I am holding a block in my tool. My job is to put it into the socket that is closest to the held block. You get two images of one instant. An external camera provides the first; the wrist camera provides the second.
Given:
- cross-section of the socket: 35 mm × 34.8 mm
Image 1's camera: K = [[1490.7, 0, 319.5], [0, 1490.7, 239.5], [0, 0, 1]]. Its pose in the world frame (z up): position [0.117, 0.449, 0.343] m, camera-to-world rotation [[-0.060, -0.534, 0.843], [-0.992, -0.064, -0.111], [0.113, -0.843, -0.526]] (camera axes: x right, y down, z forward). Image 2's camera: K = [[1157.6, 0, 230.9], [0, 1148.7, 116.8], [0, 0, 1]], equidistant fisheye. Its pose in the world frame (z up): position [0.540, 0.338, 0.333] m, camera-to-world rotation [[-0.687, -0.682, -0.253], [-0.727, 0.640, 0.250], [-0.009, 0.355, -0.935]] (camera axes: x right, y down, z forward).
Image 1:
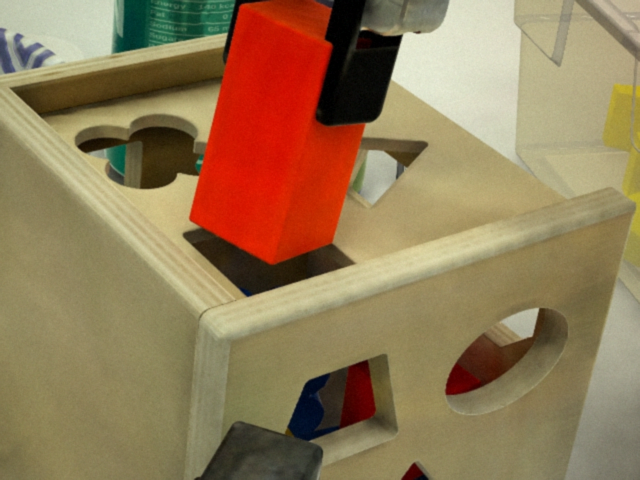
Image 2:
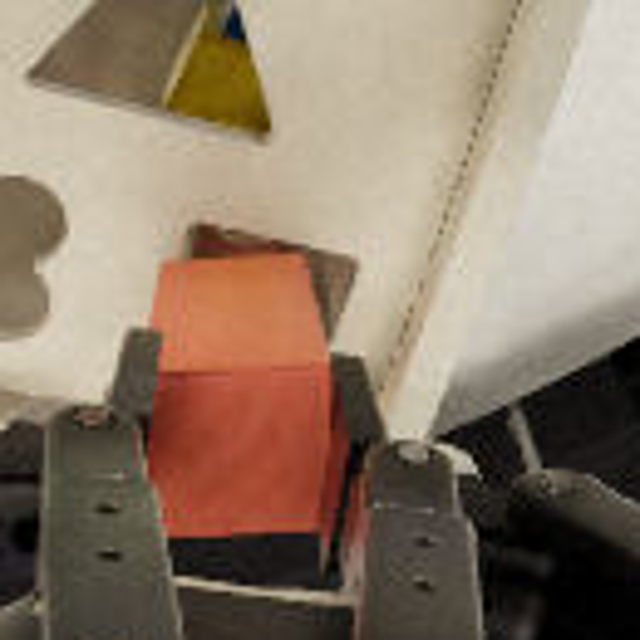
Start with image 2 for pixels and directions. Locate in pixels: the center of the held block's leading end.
(236, 324)

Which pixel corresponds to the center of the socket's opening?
(254, 313)

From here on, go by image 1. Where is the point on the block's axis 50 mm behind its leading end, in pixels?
(307, 57)

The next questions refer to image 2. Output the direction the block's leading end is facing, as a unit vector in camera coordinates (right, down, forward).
[-0.01, -0.16, 0.99]

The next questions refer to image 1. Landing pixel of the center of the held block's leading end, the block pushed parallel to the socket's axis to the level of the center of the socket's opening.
(259, 245)

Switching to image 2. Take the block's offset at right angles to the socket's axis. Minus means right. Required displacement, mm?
-3.5 mm

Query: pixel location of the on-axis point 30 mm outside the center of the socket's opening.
(255, 397)

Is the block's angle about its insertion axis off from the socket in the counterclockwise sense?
Yes.

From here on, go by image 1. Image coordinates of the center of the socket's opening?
(269, 250)

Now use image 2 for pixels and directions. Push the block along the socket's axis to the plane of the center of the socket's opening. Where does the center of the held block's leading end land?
(236, 314)

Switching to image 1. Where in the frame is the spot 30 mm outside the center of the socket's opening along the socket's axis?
(280, 152)

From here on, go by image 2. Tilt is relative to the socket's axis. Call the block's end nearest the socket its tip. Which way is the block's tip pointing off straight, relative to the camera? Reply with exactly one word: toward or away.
away

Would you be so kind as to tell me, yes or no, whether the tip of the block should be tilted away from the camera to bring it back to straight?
No

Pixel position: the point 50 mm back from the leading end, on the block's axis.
(240, 428)

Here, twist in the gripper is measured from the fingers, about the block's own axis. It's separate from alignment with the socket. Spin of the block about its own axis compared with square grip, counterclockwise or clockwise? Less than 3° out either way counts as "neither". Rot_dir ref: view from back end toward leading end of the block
Counterclockwise

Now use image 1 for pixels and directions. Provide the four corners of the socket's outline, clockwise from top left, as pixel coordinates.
(179, 234), (286, 205), (360, 267), (251, 300)

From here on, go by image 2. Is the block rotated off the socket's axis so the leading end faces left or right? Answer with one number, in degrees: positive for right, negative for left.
-1.1

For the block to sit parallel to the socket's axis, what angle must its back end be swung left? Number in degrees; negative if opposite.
1.1

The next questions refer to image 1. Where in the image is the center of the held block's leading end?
(260, 232)
